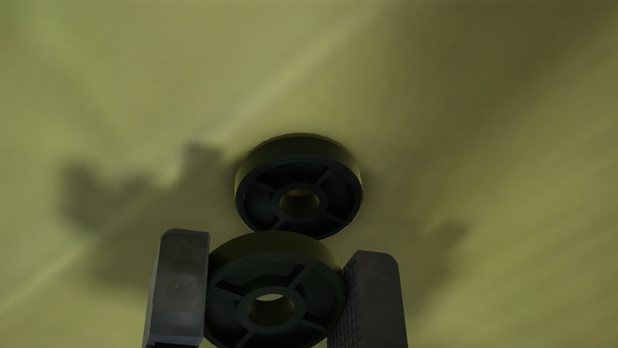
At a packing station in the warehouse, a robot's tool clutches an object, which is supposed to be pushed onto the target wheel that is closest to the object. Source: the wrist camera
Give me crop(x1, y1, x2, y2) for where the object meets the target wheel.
crop(70, 18, 400, 348)
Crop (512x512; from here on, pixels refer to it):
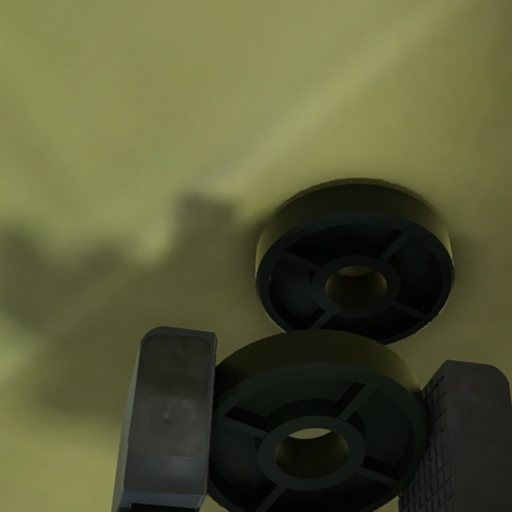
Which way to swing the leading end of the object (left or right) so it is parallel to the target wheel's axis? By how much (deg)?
right, 4°
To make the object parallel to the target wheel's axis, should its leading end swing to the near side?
yes
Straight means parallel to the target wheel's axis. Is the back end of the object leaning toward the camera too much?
Yes
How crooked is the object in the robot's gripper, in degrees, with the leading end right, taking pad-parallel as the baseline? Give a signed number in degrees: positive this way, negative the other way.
0
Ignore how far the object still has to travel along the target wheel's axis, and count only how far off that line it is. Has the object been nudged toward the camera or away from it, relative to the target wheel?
Toward it
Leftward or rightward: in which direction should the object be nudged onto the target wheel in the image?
Rightward
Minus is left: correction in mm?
7 mm
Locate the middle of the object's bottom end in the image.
(307, 414)
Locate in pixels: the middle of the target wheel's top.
(355, 287)
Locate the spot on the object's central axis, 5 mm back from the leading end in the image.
(311, 446)
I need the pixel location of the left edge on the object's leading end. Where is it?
(191, 425)
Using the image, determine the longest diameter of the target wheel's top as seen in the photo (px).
200 px
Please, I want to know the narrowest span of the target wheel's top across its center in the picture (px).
137 px
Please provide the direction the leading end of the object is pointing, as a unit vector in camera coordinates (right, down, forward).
[-0.12, -0.59, 0.80]
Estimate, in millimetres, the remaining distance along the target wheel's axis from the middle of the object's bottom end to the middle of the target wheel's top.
22 mm
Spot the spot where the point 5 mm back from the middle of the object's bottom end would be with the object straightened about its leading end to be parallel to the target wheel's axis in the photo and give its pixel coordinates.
(308, 450)
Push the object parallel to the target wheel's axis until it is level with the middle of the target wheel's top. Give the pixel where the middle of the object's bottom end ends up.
(305, 277)
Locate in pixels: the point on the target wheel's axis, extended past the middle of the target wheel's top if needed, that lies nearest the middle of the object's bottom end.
(365, 423)
